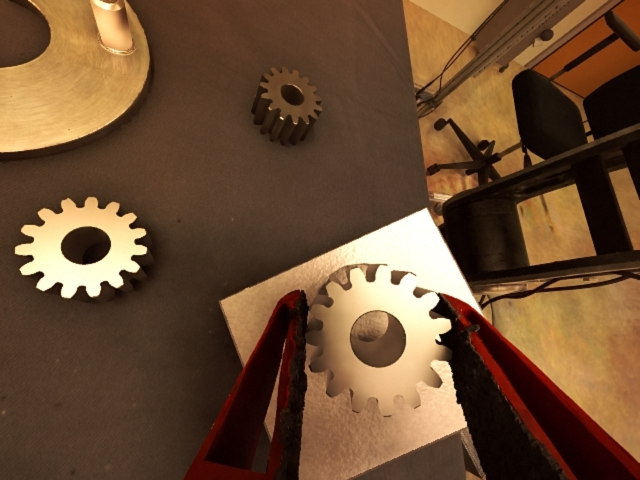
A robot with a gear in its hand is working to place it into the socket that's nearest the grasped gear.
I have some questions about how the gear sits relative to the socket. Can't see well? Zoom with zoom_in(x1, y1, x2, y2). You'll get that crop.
zoom_in(300, 230, 510, 440)
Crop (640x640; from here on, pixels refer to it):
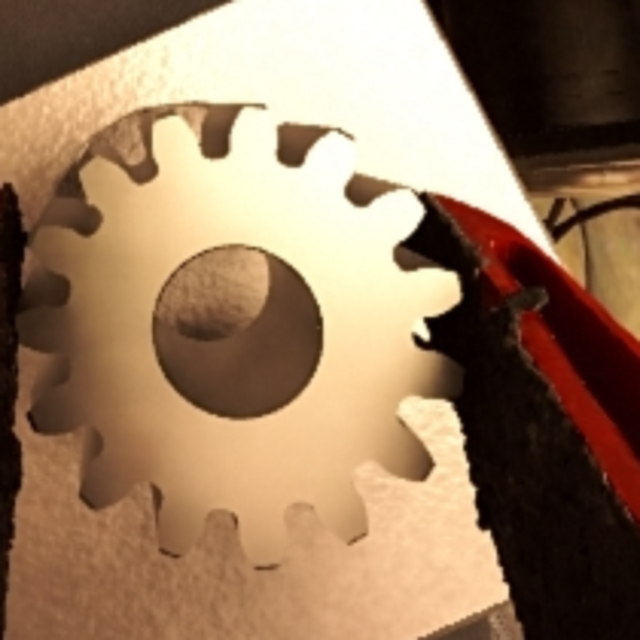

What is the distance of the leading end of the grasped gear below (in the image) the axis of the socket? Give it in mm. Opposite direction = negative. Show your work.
Leading end at (205, 276), socket at (189, 254)
Gap along the axis ≈ 21.9 mm
Pushed straight in, it lands at (191, 255)
Its miss has a component of 0.1 px toward the bottom of the picture
Scale that way ≈ 6.98 px/mm
Offset = 0.1 / 6.98 = 0.0 mm
Final answer: 0.0

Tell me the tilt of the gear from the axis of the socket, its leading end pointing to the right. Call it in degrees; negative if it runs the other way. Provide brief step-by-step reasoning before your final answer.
Leading end at (205, 276)
20 mm back along its center line: (229, 317)
If it were straight, that would be at (224, 305)
The difference has a component of 4.5 px to the right
At about 10.28 px/mm, that's 4.5 / 10.28 = 0.4 mm
Its tail end leans asin(0.4 / 20) = 1° that way, so its leading end points to the left
Final answer: -1

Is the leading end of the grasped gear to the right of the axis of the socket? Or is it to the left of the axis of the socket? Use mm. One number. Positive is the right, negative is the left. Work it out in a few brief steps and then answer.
Leading end at (205, 276), socket at (189, 254)
Gap along the axis ≈ 21.9 mm
Pushed straight in, it lands at (191, 255)
Its miss has a component of 1.9 px to the right
Scale that way ≈ 6.85 px/mm
Offset = 1.9 / 6.85 = 0.3 mm
Final answer: 0.3

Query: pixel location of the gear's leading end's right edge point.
(382, 277)

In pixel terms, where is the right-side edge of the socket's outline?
(347, 256)

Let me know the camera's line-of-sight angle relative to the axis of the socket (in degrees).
8 degrees

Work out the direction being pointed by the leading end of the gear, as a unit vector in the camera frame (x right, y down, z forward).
[0.05, 0.09, 0.99]

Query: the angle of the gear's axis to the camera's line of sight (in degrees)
13 degrees
